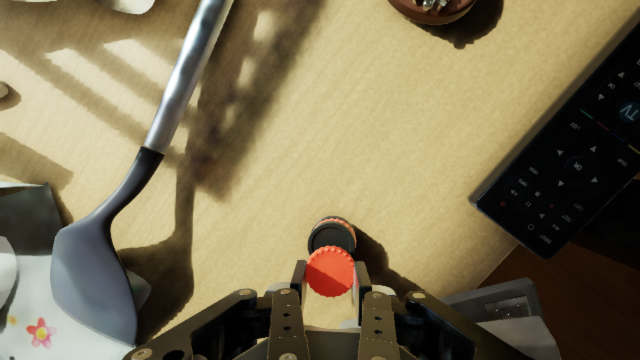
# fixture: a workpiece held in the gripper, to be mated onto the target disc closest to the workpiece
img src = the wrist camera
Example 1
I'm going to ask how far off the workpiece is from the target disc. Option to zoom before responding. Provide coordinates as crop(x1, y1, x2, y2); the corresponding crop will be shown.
crop(260, 190, 410, 340)
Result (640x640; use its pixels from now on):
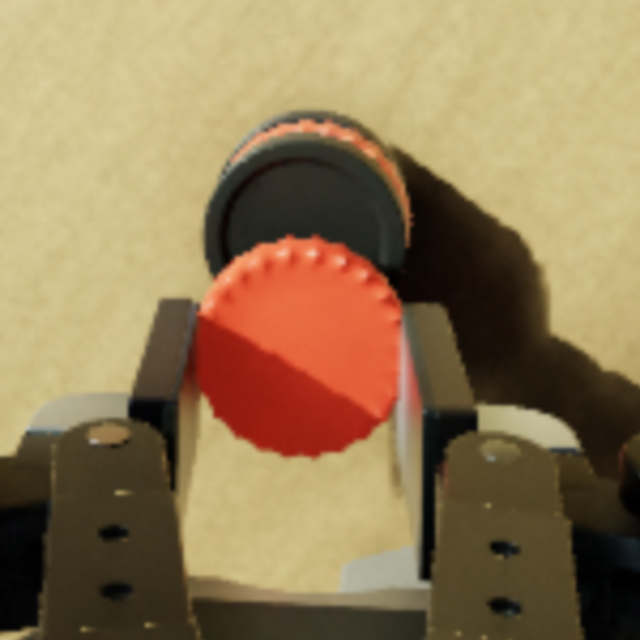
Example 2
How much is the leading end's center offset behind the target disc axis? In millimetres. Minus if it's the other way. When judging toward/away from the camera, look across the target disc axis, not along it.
12
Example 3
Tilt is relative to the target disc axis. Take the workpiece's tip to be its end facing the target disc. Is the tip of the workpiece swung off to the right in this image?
No.
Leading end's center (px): (301, 338)
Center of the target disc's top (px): (303, 241)
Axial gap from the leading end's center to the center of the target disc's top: 6 mm
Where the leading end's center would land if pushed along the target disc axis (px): (305, 323)
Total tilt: 7 degrees
